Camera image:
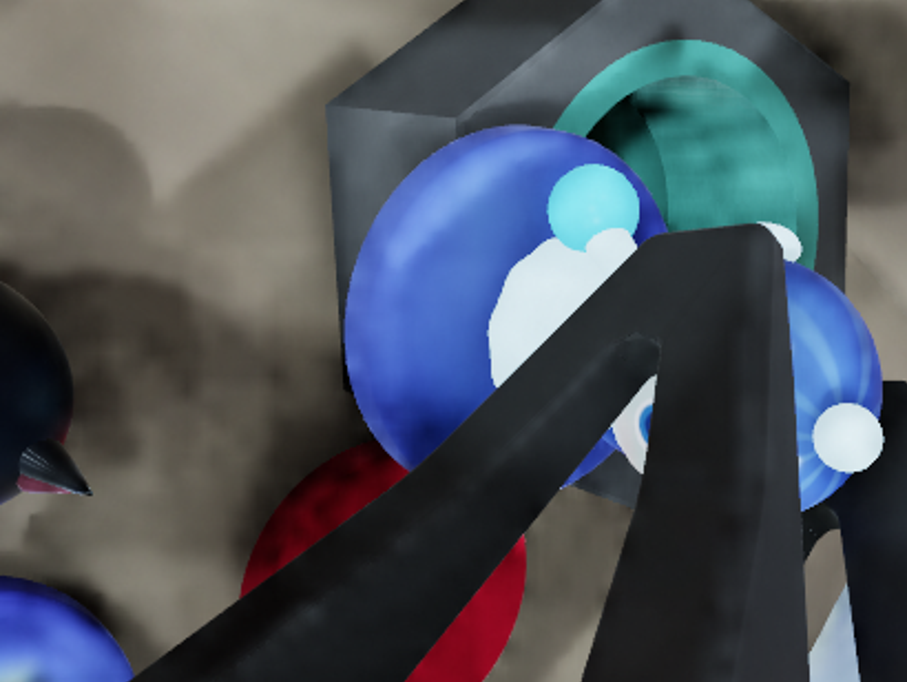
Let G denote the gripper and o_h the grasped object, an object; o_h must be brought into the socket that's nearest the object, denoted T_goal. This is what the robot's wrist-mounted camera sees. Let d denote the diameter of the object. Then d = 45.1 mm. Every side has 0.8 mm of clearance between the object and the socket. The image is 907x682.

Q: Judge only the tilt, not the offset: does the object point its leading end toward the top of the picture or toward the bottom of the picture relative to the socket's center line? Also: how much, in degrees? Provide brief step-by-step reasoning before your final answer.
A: Leading end at (508, 310)
50 mm back along its center line: (823, 411)
If it were straight, that would be at (824, 404)
The difference has a component of 6.7 px toward the bottom of the picture
At about 10.91 px/mm, that's 6.7 / 10.91 = 0.6 mm
Its tail end leans asin(0.6 / 50) = 1° that way, so its leading end points toward the top of the picture
Answer: 1° up
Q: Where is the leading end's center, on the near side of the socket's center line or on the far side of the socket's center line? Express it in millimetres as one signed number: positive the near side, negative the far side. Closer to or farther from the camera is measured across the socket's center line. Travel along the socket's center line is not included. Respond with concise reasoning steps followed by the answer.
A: Leading end at (508, 310), socket at (680, 248)
Gap along the axis ≈ 2.3 mm
Pushed straight in, it lands at (497, 307)
Its miss has a component of 164.2 px to the near side
Scale that way ≈ 5.85 px/mm
Offset = 164.2 / 5.85 = 28.1 mm
Answer: 28.1
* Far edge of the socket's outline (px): (790, 278)
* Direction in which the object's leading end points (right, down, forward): [-0.61, -0.16, 0.77]
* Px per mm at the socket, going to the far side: 5.3
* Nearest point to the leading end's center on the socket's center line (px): (692, 250)
